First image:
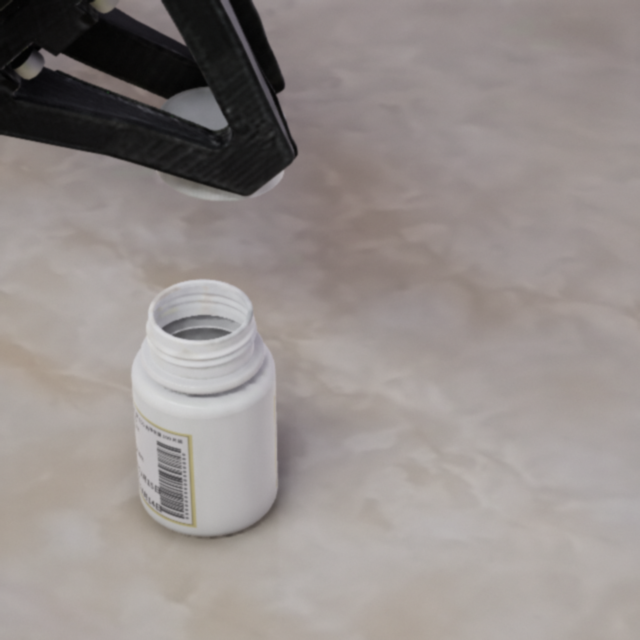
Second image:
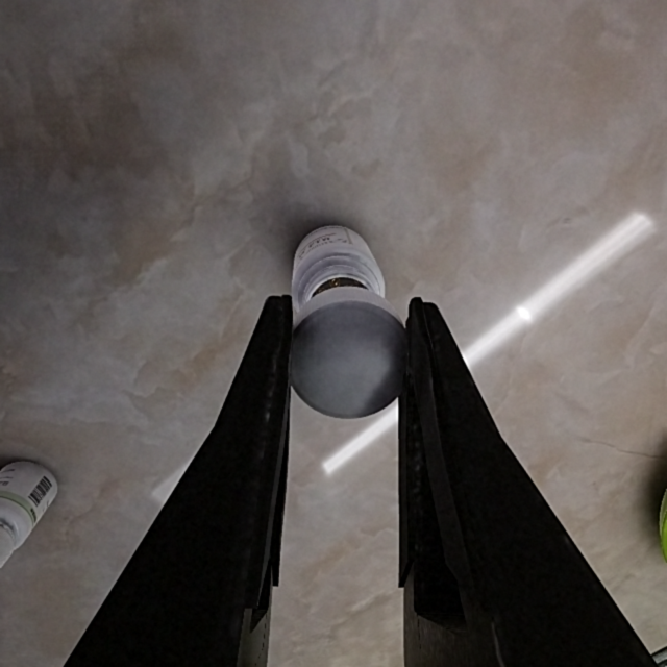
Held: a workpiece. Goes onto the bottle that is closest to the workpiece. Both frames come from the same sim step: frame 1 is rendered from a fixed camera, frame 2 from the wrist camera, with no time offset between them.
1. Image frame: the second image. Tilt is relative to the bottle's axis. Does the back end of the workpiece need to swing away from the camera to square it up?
Yes
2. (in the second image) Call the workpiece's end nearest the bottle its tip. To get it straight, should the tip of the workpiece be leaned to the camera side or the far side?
Lean it 5° to the camera side.
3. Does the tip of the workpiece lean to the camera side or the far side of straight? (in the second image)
It leans to the far side, by 5°.
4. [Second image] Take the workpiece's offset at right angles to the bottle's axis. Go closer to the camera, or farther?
Farther.
